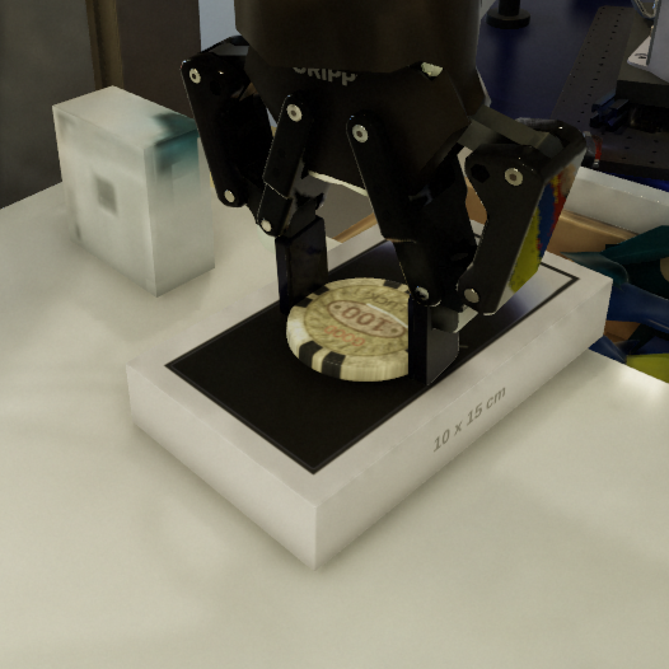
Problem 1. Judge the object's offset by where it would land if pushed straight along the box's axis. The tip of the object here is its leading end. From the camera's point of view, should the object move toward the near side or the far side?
Toward the far side.

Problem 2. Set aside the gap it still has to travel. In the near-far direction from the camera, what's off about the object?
It's too near the camera.

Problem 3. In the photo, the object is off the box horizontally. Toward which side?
The left side

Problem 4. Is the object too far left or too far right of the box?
left

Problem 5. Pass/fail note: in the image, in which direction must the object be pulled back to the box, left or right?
Right
